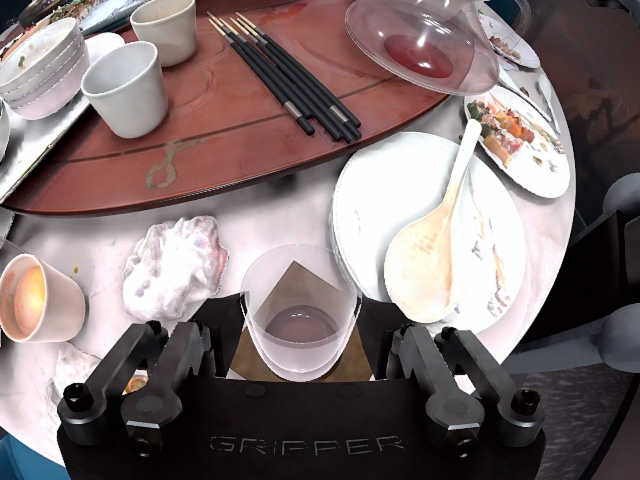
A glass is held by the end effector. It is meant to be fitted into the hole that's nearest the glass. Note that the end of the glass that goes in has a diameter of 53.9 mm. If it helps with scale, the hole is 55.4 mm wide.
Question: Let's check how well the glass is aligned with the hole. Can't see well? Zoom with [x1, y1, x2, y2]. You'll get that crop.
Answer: [200, 270, 370, 440]
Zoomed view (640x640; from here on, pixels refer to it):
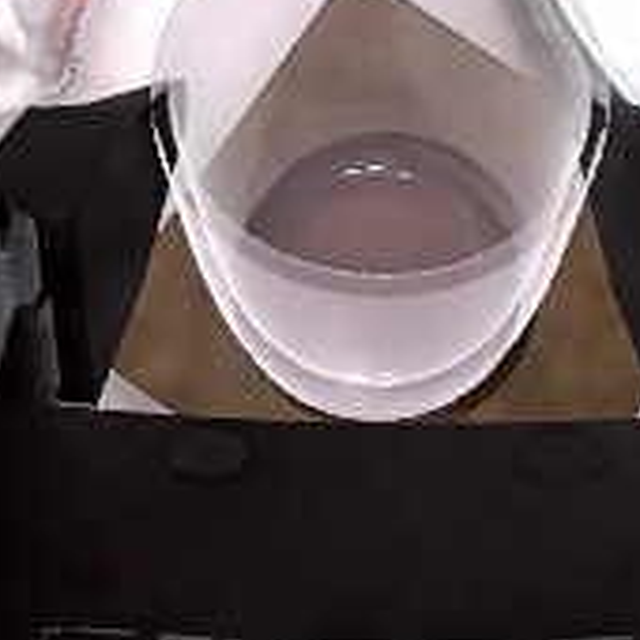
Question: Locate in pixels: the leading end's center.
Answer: [376, 284]
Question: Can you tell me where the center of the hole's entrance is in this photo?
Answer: [387, 284]
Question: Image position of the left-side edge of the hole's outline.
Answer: [232, 279]
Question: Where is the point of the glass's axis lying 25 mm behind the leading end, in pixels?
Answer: [377, 225]
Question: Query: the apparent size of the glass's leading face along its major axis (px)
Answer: 288
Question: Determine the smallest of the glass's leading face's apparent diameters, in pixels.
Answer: 262
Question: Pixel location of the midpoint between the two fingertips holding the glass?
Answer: [379, 103]
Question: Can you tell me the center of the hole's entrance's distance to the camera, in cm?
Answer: 20.3 cm
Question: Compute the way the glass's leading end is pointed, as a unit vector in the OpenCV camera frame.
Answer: [-0.07, 0.66, 0.75]
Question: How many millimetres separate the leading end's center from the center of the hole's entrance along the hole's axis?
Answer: Hard to tell when looking along the axis: roughly 0 to 15 mm. A look from the side would settle it.
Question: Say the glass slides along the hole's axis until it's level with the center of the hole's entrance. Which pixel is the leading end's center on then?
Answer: [372, 284]
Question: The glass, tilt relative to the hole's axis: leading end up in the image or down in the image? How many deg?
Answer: 21° down
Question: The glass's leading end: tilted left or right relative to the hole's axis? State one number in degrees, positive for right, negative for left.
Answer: 3
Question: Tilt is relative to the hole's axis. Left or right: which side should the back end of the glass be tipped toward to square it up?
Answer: Right
